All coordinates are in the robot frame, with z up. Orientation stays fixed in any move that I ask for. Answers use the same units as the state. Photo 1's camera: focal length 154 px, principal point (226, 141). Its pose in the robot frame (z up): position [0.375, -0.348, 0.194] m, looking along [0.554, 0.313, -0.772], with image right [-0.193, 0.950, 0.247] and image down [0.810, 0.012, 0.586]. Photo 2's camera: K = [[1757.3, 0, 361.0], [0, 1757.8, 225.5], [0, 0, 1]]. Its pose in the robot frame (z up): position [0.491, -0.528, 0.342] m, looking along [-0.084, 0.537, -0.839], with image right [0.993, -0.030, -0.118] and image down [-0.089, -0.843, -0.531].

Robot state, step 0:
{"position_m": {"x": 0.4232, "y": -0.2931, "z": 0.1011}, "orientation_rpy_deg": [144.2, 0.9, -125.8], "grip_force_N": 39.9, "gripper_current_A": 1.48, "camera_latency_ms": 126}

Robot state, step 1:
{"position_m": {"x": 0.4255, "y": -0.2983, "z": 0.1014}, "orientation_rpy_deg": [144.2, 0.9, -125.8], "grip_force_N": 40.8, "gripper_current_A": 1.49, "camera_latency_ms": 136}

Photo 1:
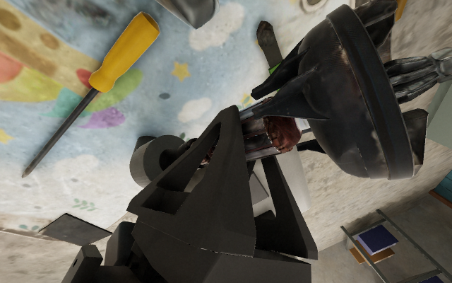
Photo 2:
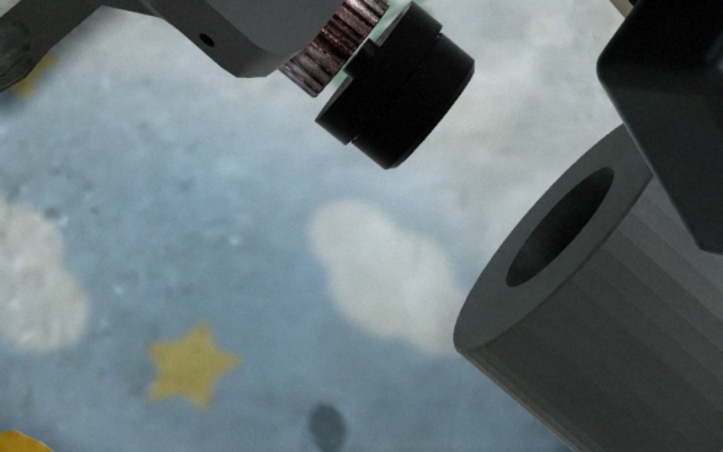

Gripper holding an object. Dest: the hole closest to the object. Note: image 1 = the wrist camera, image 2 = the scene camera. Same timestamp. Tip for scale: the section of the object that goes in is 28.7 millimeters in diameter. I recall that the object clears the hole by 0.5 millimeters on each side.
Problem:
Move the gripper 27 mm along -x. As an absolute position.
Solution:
{"x": 0.3985, "y": -0.2983, "z": 0.1014}

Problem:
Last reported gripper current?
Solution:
1.49 A
